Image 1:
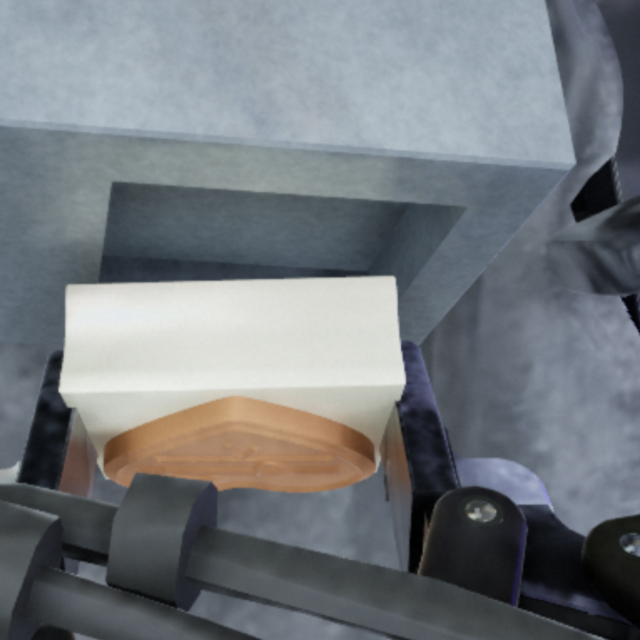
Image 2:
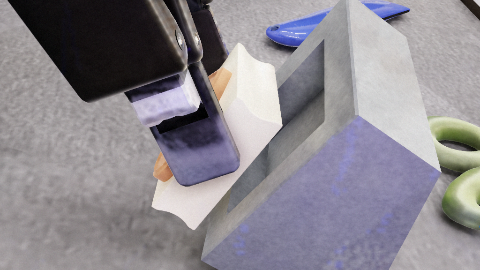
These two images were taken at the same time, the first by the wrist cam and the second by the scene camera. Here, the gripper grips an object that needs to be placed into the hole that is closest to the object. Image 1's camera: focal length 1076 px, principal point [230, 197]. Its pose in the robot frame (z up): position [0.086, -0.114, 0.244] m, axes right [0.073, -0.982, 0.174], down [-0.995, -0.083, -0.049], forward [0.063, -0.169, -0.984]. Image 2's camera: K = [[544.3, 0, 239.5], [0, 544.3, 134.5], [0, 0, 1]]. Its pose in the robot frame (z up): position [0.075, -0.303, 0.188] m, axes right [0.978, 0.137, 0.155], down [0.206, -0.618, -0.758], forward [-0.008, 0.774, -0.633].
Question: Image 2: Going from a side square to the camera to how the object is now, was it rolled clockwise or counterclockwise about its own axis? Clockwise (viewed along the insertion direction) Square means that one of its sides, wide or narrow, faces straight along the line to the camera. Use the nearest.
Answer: Clockwise

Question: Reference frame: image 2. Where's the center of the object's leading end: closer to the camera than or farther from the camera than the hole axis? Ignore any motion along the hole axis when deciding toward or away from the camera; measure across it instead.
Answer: Farther

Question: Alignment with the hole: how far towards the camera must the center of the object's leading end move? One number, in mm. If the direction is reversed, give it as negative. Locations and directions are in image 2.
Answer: 11

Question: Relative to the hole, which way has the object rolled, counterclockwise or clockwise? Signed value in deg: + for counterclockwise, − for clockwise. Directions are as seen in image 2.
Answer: 11

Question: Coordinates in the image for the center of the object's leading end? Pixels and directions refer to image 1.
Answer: [234, 339]

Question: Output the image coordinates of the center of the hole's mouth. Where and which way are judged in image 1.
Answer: [261, 270]

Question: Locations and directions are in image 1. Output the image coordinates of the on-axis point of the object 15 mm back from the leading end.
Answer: [236, 422]

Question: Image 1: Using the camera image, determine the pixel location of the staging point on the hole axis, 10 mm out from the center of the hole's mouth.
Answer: [262, 327]

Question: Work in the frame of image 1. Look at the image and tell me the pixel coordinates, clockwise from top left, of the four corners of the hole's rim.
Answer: [111, 181], [468, 206], [371, 336], [93, 321]

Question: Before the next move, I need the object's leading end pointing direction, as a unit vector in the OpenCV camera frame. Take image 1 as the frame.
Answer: [-0.01, -0.87, 0.48]

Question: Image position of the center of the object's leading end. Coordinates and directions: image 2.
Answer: [237, 143]

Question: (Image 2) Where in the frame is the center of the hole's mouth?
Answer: [276, 124]

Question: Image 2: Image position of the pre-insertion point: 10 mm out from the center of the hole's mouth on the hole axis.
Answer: [254, 109]

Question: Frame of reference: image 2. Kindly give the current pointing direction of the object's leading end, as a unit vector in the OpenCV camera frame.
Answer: [0.81, 0.51, 0.27]

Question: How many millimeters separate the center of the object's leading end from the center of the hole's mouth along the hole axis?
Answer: 5 mm

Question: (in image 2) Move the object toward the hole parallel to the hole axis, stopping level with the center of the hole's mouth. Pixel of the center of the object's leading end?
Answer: [248, 151]

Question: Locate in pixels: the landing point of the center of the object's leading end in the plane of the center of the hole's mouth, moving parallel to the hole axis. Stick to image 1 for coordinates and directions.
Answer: [234, 311]

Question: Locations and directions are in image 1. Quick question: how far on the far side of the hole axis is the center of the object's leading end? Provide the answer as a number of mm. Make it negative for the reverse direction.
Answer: 17

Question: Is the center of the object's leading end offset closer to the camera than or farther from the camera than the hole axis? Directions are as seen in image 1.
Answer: Farther
